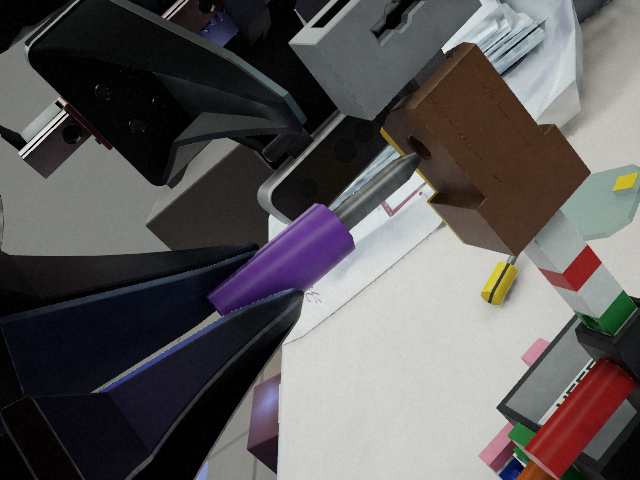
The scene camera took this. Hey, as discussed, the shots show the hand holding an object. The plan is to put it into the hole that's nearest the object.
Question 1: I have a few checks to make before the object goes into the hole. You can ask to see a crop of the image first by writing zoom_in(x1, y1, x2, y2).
zoom_in(310, 100, 440, 230)
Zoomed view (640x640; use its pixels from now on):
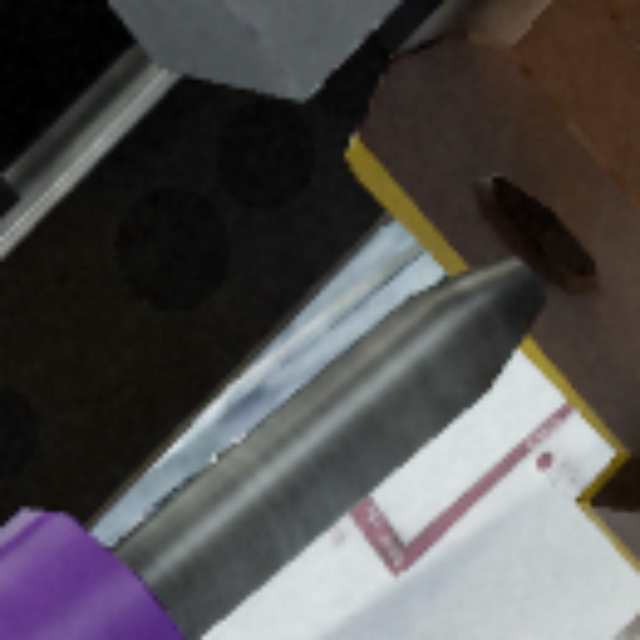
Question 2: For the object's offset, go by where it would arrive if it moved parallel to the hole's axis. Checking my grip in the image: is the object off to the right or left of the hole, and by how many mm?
Right, 1.2 mm
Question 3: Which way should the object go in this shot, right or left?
It should go left.
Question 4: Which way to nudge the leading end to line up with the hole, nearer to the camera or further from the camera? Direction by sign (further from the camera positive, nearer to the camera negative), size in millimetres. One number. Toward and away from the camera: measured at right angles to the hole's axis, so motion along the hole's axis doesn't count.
-3.3
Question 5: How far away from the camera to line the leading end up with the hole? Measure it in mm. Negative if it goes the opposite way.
-3.3
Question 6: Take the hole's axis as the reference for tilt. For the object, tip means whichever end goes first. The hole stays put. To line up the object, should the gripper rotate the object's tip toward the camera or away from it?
Rotate the tip 4° toward the camera.
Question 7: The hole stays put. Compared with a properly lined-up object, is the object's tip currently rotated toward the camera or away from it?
The tip is rotated 4° away from the camera.
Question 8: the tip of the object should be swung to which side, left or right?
left
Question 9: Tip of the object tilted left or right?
Right
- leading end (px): (526, 278)
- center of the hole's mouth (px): (537, 235)
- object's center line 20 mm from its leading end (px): (263, 501)
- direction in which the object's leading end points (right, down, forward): [0.74, -0.63, 0.21]
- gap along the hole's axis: 1.1 mm
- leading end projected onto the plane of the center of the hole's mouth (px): (539, 263)
